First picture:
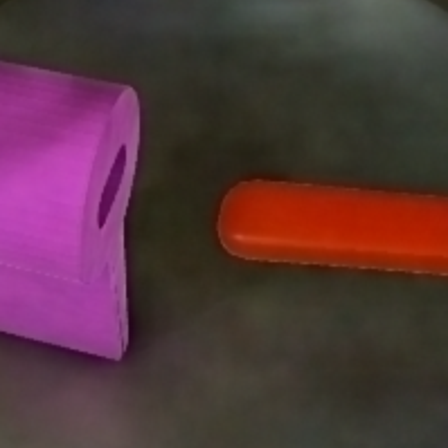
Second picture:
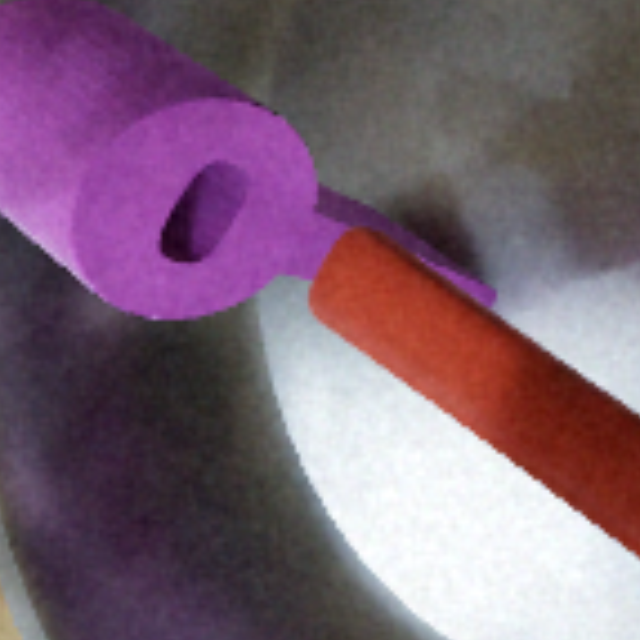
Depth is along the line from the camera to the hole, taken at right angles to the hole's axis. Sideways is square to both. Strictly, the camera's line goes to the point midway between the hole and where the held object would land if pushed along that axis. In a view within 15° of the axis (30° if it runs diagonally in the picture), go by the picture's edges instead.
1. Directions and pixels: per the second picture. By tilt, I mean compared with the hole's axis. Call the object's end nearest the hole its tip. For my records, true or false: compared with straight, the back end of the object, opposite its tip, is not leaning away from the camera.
True

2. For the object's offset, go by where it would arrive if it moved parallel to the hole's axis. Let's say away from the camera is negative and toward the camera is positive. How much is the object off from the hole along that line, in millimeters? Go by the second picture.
-6.2 mm

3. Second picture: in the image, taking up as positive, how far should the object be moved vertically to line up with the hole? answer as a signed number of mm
-5.3 mm

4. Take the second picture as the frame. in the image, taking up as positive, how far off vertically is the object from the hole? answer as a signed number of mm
+5.3 mm
